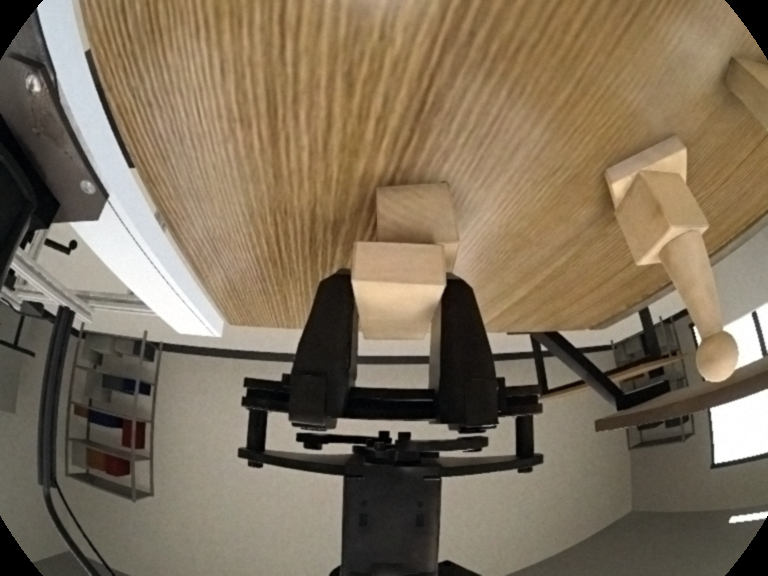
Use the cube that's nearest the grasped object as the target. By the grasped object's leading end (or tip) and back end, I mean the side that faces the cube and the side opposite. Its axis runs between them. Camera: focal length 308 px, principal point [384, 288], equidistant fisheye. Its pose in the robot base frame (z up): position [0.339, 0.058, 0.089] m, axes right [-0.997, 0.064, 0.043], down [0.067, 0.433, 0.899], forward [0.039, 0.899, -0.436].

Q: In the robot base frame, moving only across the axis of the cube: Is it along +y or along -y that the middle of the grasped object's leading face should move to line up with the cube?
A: -y
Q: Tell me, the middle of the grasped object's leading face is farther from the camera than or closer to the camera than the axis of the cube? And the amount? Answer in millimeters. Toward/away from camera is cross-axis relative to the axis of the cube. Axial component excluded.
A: 5 mm farther
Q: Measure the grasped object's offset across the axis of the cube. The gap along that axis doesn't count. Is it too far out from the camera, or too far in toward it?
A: Too far out from the camera, 5 mm.
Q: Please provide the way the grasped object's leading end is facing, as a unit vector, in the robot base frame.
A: [-0.07, 0.00, -1.00]
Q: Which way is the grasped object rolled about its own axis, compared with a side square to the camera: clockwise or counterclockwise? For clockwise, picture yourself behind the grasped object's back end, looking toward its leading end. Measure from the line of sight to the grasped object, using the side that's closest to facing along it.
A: Clockwise
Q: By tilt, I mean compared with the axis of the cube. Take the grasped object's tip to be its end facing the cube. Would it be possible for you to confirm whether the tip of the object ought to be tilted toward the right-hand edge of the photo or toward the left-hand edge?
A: It ought to be tilted toward the left-hand edge.
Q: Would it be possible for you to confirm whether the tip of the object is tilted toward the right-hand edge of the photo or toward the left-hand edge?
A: It is tilted toward the right-hand edge.
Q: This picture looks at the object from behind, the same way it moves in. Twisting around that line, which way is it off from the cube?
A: Clockwise.
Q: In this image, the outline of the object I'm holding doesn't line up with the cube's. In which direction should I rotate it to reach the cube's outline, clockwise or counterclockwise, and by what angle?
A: Counterclockwise, 4.6°.
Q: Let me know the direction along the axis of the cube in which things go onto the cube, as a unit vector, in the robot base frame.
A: [0.00, 0.00, -1.00]
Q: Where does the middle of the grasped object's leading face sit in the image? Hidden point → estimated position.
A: [396, 284]
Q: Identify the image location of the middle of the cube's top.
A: [418, 266]
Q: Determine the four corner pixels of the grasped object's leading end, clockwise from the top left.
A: [353, 240], [445, 243], [422, 312], [364, 311]
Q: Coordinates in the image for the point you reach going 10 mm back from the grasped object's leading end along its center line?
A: [395, 308]
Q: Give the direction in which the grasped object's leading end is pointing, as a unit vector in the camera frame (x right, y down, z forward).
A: [0.03, -0.90, 0.43]
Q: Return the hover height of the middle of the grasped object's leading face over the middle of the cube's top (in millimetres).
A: 5
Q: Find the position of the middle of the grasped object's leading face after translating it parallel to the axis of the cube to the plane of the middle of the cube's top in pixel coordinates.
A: [395, 273]
